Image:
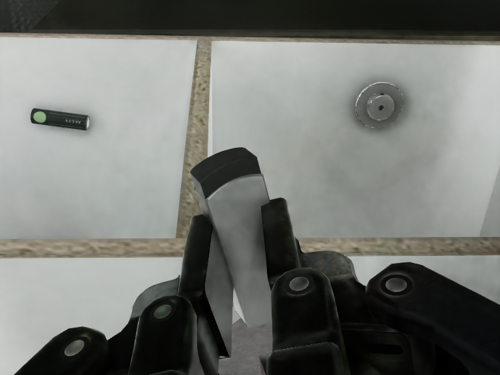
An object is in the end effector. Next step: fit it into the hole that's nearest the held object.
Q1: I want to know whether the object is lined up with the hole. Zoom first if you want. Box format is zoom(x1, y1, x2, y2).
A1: zoom(90, 85, 380, 375)
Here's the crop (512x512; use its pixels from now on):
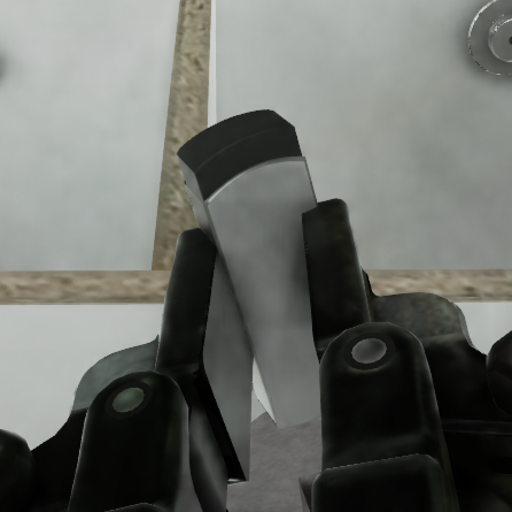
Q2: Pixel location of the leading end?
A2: (314, 400)
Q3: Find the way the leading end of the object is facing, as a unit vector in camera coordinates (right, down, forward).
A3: [0.24, 0.84, 0.50]
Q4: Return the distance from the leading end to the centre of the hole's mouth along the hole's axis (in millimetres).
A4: 25.7
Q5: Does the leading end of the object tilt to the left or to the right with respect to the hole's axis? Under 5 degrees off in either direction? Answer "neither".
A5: neither
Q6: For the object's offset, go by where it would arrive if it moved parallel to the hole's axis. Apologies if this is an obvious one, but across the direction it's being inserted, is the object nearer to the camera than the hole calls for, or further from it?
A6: nearer
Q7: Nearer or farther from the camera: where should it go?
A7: farther
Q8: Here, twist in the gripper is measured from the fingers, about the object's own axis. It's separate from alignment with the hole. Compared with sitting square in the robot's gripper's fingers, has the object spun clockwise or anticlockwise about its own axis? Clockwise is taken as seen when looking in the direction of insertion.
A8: Anticlockwise
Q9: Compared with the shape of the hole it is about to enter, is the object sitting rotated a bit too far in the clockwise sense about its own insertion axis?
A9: No
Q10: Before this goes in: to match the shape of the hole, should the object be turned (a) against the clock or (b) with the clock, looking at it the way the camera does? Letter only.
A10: b
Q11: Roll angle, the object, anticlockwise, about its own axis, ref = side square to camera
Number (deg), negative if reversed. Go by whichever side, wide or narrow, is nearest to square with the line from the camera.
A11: 15
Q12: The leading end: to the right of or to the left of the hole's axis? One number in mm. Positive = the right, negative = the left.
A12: -1.6
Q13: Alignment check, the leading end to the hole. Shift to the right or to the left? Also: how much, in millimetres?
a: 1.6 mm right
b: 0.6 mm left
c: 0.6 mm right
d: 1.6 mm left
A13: a
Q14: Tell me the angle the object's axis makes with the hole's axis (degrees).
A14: 1
